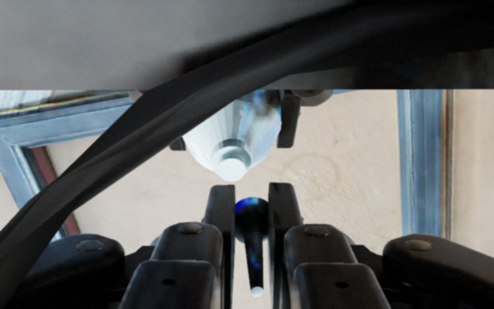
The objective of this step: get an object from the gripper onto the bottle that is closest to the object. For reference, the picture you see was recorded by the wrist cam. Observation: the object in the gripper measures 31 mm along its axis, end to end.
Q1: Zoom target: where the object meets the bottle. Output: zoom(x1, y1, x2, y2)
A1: zoom(120, 19, 410, 309)
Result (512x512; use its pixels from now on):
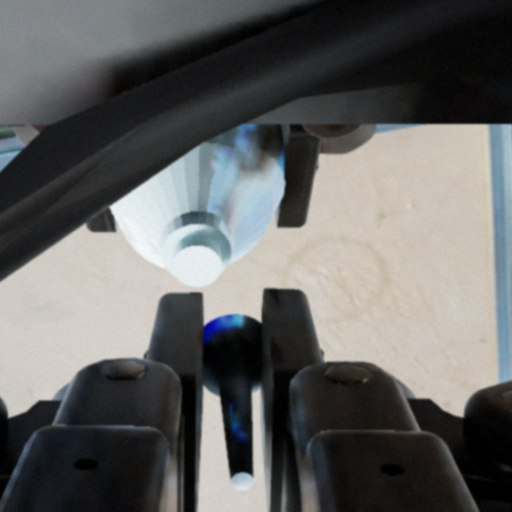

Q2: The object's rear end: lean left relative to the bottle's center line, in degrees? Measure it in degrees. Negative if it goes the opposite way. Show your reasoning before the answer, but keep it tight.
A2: Leading end at (232, 349)
30 mm back along its center line: (243, 478)
If it were straight, that would be at (242, 488)
The difference has a component of 1.1 px right
At about 7.61 px/mm, that's 1.1 / 7.61 = 0.1 mm
Its rear end leans asin(0.1 / 30) = 0° that way
So: 0

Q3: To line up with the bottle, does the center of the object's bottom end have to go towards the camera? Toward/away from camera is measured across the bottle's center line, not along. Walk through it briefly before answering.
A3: Leading end at (232, 349), bottle at (196, 266)
Gap along the axis ≈ 27.2 mm
Pushed straight on, it lands at (226, 256)
Its miss has a component of 8.4 px towards the camera
Scale that way ≈ 4.66 px/mm
Offset = 8.4 / 4.66 = 1.8 mm
So: No

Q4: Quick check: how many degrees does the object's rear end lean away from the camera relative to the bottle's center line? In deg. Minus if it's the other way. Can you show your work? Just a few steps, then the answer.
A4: If it were straight, the object would be seen about 38° from end-on
It's seen about 34° from end-on
Its rear end leans 38 - 34 = 4° towards the camera, so its leading end points away from the camera
So: -4
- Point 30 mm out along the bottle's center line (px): (199, 371)
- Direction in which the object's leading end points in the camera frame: [-0.04, -0.47, 0.88]
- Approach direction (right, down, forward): [-0.03, -0.52, 0.85]
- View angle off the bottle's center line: 33°
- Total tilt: 4°
